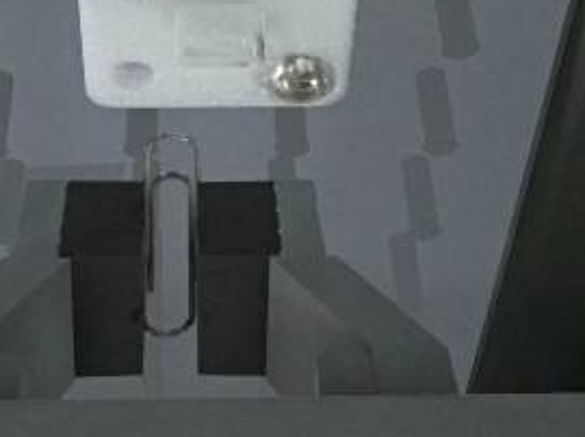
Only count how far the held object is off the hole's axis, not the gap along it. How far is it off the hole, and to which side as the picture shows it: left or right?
6.8 mm to the left

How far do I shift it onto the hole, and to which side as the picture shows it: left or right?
6.8 mm to the right

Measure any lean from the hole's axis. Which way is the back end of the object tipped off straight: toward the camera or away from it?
The back end is tipped toward the camera.

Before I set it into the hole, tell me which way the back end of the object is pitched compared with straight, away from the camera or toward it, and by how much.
Toward the camera by 9°

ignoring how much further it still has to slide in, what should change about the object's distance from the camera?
make it closer

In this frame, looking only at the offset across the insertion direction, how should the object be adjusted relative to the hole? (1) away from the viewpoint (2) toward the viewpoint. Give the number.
2
